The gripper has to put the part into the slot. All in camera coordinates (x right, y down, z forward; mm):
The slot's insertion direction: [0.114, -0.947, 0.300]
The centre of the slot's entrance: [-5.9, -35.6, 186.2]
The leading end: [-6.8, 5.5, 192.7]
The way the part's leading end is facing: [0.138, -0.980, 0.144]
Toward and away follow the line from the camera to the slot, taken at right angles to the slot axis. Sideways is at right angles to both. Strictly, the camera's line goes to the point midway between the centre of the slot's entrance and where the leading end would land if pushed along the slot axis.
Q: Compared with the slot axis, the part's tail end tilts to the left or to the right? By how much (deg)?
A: left, 1 degree

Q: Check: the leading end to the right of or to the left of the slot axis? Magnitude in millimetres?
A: right, 4.8 mm

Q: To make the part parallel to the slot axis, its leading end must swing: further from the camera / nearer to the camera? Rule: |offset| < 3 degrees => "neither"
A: further

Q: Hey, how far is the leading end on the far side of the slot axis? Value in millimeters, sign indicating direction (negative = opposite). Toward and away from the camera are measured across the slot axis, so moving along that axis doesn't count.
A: 18.3
